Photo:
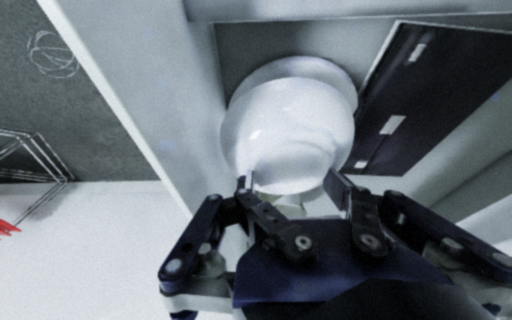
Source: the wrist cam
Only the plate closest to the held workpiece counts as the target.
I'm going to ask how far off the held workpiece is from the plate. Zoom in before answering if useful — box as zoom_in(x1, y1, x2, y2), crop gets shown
zoom_in(120, 0, 420, 300)
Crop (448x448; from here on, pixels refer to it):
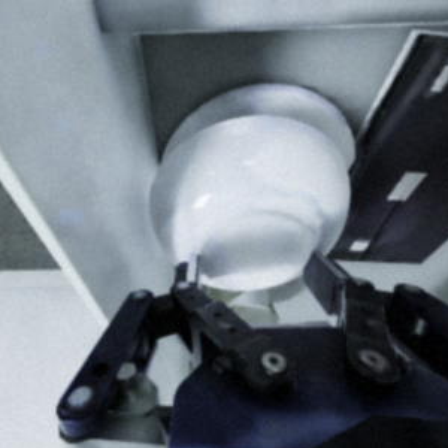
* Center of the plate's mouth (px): (253, 189)
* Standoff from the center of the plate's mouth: 51.6 mm
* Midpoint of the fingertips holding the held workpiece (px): (250, 262)
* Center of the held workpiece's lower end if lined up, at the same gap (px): (263, 231)
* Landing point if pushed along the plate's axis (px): (238, 173)
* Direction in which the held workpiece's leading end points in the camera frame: [-0.02, -0.72, 0.69]
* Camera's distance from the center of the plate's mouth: 23.7 cm
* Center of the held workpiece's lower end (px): (245, 214)
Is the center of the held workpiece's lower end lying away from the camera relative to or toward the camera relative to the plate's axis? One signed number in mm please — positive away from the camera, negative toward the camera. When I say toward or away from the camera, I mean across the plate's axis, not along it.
-19.9
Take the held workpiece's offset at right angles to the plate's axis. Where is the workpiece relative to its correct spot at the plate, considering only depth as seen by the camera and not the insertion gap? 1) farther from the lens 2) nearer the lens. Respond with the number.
2
